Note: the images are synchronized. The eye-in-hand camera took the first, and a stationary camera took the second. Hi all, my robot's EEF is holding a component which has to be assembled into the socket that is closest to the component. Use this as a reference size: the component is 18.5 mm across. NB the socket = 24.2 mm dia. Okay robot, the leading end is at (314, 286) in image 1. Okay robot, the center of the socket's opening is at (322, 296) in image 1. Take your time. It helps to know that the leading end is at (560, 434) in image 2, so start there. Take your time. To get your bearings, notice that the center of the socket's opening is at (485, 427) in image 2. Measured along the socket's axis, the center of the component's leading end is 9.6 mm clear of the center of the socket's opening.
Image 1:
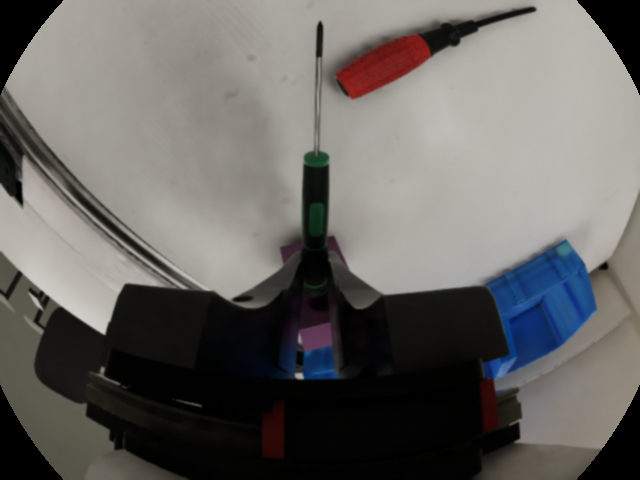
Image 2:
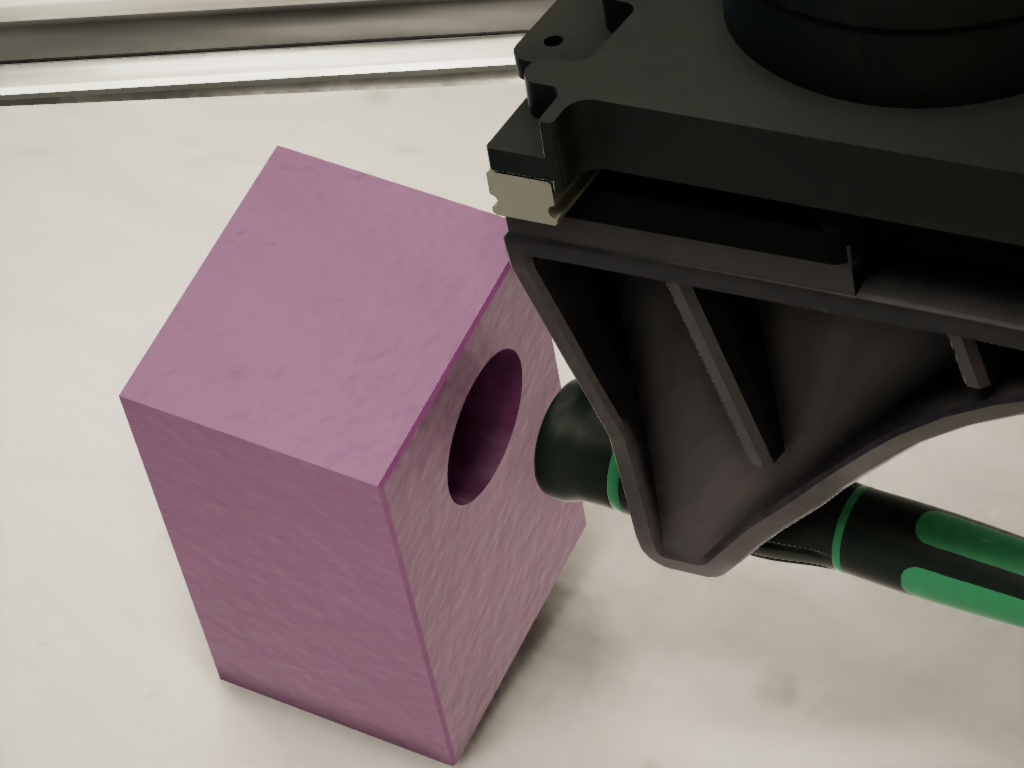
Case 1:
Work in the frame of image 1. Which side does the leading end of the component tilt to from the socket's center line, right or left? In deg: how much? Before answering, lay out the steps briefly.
Leading end at (314, 286)
50 mm back along its center line: (314, 238)
If it were straight, that would be at (308, 232)
The difference has a component of 5.5 px right
At about 1.91 px/mm, that's 5.5 / 1.91 = 2.9 mm
Its tail end leans asin(2.9 / 50) = 3° that way, so its leading end points left
Answer: 3° left
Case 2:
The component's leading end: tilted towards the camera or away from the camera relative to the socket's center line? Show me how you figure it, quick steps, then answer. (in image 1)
Leading end at (314, 286)
50 mm back along its center line: (314, 238)
If it were straight, that would be at (308, 232)
The difference has a component of 5.8 px towards the camera
At about 1.3 px/mm, that's 5.8 / 1.3 = 4.5 mm
Its tail end leans asin(4.5 / 50) = 5° that way, so its leading end points away from the camera
Answer: away
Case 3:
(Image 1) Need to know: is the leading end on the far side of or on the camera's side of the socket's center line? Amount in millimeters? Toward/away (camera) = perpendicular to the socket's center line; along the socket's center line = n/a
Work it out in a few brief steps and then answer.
Image 1: leading end at (314, 286), socket at (322, 296)
Image 2: leading end at (560, 434), socket at (485, 427)
Let g be the gap along the axis, d the offset away from image 1's camera, and s the offset to the right in image 1
s ≈ -5.2 mm
In image 1 it looks 6.9 mm out along the axis: 0.54 g + 0.84 d + 0.02 s = 6.9
In image 2 it looks 10.8 mm out along the axis: 0.94 g + 0.26 d - 0.22 s = 10.8
Solving: g = 9.7 mm, d = 2.1 mm
Answer: 2.1 mm to the far side
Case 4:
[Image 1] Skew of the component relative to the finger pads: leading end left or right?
left
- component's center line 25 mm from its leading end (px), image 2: (709, 482)
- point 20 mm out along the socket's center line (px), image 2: (608, 468)
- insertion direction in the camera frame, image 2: [-0.89, -0.30, 0.34]
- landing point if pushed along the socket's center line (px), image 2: (501, 414)
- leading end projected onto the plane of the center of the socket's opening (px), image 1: (314, 294)
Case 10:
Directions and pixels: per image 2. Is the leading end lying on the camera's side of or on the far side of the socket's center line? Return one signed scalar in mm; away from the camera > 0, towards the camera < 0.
5.0
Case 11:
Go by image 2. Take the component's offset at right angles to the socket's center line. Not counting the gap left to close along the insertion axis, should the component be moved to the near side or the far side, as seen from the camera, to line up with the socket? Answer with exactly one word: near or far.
near
